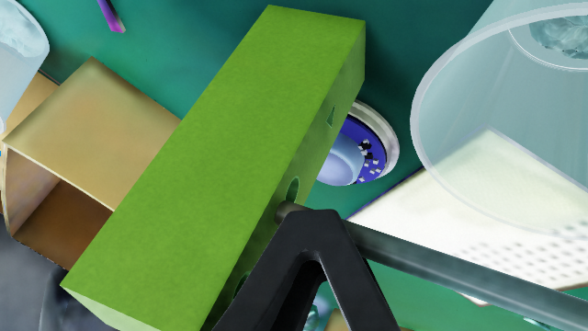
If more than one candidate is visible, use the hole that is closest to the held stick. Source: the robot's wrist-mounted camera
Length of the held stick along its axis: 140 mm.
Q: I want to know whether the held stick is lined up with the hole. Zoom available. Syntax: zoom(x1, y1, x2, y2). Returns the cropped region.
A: zoom(210, 160, 350, 300)
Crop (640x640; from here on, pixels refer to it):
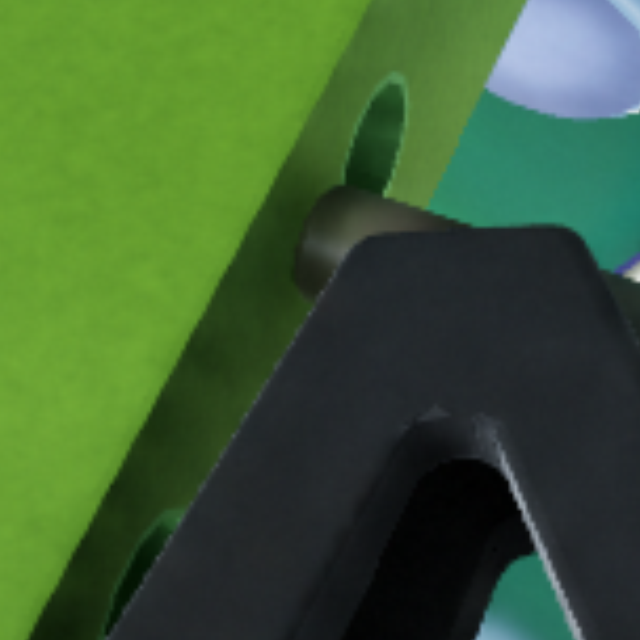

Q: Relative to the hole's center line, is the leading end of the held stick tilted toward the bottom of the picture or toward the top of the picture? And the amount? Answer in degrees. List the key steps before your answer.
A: Leading end at [318, 240]
10 mm back along its center line: [452, 286]
If it were straight, that would be at [458, 284]
The difference has a component of 3.0 px toward the bottom of the picture
At about 15.58 px/mm, that's 3.0 / 15.58 = 0.2 mm
Its tail end leans asin(0.2 / 10) = 1° that way, so its leading end points toward the top of the picture
So: up, 1°

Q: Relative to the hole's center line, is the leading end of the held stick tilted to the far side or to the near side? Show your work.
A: If it were straight, the held stick would be seen about 71° from end-on
It's seen about 66° from end-on
Its tail end leans 71 - 66 = 5° to the near side, so its leading end points to the far side
So: far side

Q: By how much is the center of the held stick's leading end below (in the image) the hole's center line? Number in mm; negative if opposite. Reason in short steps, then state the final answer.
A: Leading end at [318, 240], hole at [374, 154]
Gap along the axis ≈ 1.1 mm
Pushed straight in, it lands at [303, 235]
Its miss has a component of 97.7 px toward the bottom of the picture
Scale that way ≈ 14.63 px/mm
Offset = 97.7 / 14.63 = 6.7 mm
So: +6.7

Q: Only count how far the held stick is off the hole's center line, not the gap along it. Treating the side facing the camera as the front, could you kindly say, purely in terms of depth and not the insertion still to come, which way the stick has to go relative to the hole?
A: Toward the back

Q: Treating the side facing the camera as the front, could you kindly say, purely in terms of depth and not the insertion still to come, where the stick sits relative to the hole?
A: In front of it

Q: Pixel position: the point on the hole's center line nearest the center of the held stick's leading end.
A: [389, 159]
